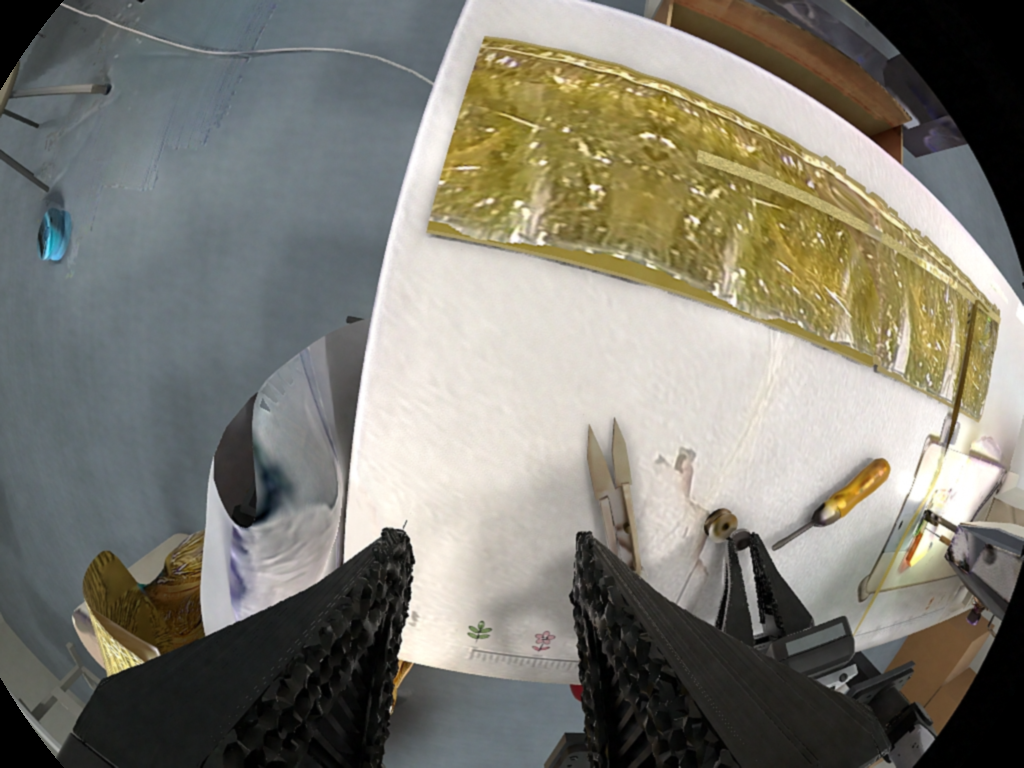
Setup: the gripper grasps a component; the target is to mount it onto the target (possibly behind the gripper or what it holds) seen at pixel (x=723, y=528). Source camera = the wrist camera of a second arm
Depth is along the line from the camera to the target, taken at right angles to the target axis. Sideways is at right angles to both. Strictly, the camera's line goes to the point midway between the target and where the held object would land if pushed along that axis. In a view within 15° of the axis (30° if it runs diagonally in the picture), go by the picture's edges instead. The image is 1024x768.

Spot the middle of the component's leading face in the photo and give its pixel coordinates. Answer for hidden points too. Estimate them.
(739, 538)

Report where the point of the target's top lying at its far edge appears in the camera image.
(731, 536)

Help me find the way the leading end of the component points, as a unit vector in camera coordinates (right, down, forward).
[0.21, -0.23, 0.95]

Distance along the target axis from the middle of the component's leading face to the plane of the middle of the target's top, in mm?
5.5 mm

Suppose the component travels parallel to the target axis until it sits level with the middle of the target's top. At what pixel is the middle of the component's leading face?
(735, 534)

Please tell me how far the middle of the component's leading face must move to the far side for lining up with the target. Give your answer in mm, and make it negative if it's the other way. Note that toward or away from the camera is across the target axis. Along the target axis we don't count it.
-13.3

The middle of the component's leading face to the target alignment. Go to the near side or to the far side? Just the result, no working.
Near side

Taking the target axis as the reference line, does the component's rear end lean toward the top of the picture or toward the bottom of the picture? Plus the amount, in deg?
Down, 11 degrees
